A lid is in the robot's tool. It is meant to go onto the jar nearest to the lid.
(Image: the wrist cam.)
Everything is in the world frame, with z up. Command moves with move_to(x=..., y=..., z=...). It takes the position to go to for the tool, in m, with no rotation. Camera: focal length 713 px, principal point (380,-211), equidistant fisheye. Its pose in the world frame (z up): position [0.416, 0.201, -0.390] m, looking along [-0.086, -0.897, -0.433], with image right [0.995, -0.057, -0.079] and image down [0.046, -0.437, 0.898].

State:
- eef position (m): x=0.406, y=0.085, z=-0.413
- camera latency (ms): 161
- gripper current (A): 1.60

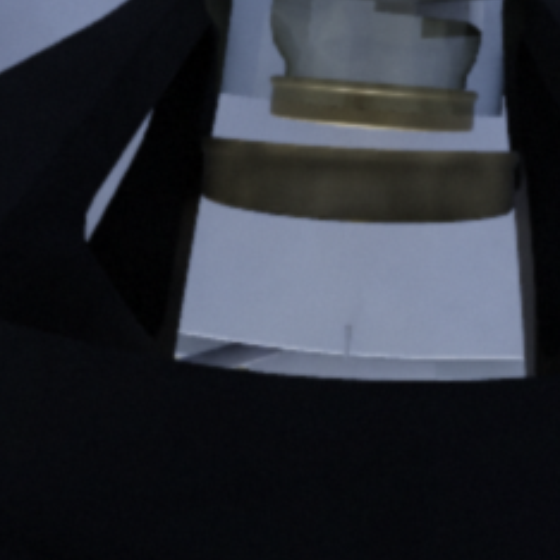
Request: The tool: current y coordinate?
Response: 0.085
